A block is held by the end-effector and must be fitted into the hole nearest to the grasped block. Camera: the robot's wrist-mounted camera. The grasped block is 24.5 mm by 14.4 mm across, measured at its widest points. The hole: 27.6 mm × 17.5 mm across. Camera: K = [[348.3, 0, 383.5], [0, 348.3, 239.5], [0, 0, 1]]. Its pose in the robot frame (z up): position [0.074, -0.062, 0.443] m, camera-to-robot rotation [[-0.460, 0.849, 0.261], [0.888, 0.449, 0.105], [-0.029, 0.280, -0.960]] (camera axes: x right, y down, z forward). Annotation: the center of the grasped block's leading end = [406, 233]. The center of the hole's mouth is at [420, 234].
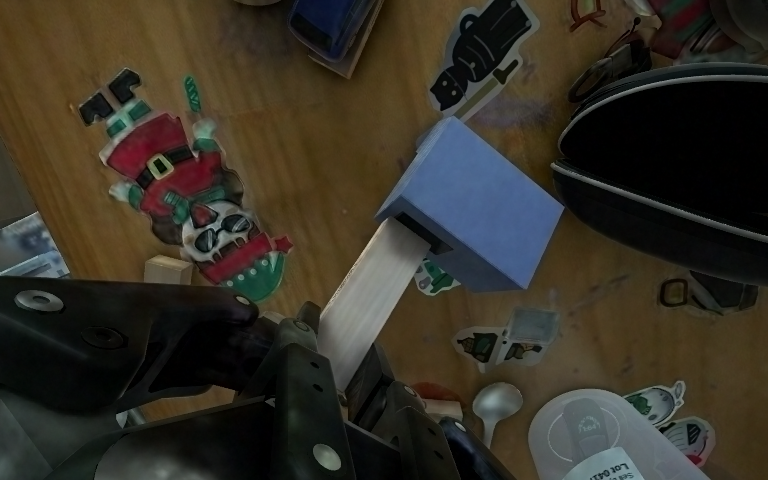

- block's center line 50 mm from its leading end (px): [350, 322]
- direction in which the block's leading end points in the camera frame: [0.52, -0.79, 0.31]
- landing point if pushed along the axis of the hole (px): [407, 231]
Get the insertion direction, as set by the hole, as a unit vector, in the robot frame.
[-0.83, 0.14, -0.55]
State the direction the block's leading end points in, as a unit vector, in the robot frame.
[-0.83, 0.14, -0.54]
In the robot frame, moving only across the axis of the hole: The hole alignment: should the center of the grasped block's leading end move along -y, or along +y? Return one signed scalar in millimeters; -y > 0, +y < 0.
-5.3
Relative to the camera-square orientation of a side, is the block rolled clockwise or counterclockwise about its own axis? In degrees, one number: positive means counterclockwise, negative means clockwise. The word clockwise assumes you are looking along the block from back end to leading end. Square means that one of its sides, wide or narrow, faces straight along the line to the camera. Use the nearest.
-10
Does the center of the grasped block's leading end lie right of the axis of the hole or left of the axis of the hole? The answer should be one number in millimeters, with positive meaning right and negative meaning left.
-6.0
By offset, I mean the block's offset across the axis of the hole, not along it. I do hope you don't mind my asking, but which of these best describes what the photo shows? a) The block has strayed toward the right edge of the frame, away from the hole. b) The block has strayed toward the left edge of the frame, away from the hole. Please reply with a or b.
b
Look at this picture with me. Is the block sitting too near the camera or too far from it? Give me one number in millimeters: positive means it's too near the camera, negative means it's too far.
-4.7 mm
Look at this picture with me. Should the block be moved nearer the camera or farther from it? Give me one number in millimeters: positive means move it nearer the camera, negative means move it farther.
+4.7 mm
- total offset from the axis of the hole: 7.6 mm
